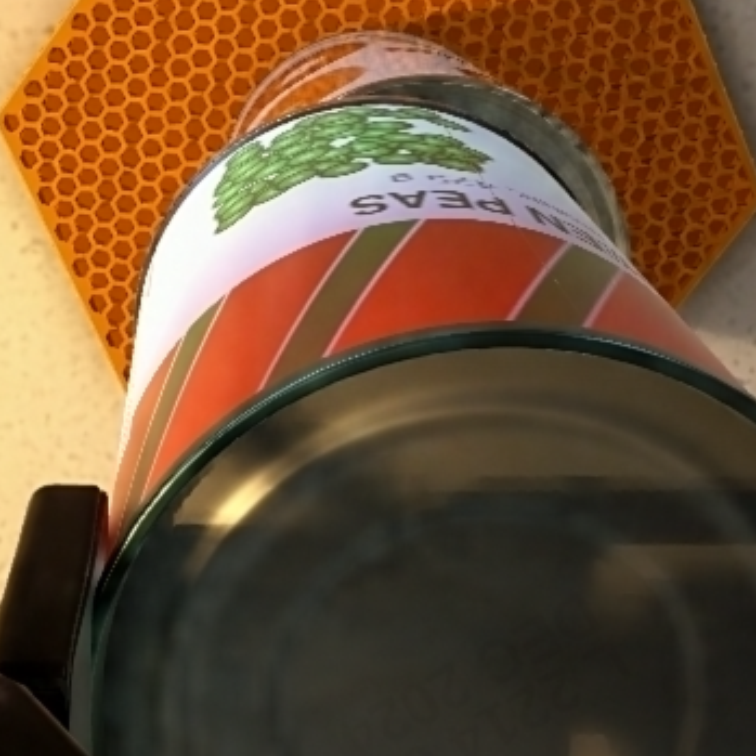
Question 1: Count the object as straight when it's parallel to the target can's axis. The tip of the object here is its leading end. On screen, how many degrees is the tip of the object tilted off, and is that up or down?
4°, up
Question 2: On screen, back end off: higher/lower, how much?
Lower, 4°
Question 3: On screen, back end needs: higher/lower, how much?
Higher, 4°
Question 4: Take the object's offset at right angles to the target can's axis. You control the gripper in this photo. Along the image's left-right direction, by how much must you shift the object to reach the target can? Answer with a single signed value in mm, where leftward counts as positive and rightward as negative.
-13.2 mm
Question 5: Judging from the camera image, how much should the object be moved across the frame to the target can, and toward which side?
13.2 mm toward the right
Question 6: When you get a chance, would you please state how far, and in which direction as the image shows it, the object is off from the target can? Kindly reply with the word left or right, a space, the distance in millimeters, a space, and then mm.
left 13.2 mm
